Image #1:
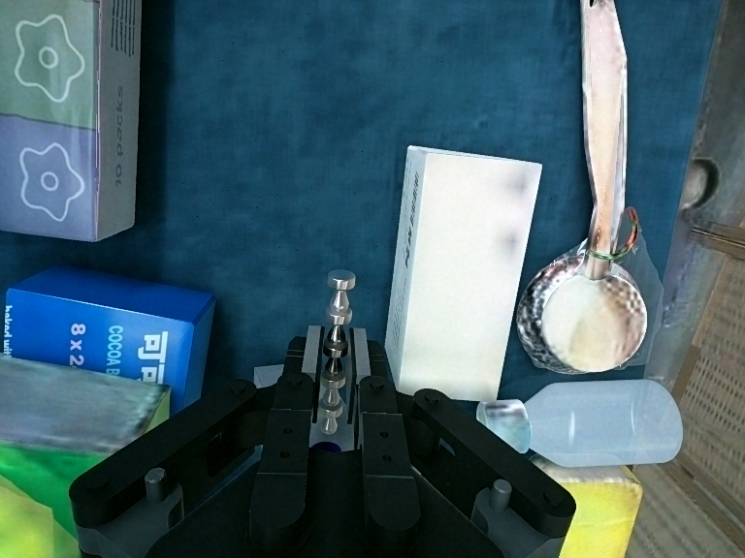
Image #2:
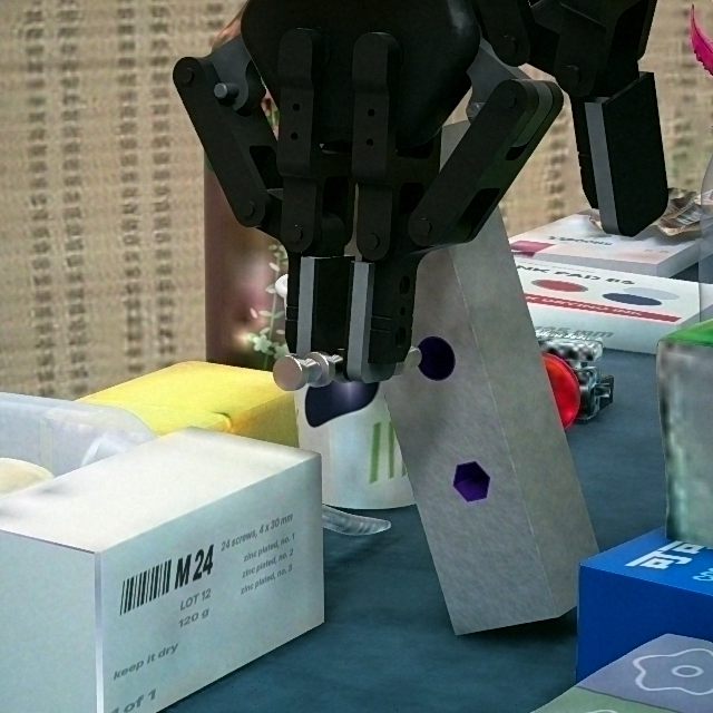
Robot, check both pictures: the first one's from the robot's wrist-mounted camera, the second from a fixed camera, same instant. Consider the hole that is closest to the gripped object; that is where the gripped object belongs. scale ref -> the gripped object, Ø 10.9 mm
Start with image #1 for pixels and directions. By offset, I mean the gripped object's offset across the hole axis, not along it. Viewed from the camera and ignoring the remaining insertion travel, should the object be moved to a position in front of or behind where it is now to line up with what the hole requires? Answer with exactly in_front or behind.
behind

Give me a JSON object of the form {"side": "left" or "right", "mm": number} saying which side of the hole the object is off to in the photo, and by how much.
{"side": "right", "mm": 0.6}

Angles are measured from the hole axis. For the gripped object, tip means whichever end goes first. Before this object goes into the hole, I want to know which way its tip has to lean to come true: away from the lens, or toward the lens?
Toward the lens

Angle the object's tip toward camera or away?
toward
